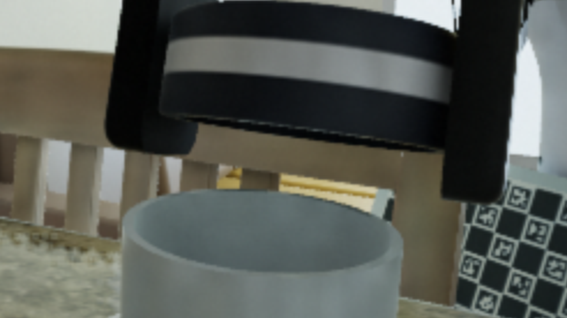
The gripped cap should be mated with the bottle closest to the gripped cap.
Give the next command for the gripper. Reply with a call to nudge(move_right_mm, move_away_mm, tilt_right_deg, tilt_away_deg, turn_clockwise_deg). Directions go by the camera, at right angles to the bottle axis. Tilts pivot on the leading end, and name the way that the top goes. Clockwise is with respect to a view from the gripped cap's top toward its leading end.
nudge(-4.6, -19.2, -4, -13, 0)
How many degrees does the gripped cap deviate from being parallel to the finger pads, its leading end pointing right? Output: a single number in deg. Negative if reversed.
0
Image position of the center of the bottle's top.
(259, 225)
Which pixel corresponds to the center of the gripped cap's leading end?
(302, 134)
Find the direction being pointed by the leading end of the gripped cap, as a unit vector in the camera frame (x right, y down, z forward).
[-0.14, 0.99, -0.04]
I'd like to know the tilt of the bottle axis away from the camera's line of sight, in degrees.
72°
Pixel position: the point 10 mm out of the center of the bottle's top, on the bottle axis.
(263, 140)
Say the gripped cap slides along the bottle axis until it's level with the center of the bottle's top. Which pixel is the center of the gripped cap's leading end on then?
(298, 185)
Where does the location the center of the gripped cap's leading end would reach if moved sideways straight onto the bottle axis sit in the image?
(262, 164)
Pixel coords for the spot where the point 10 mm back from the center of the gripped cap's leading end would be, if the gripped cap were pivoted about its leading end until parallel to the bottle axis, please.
(306, 61)
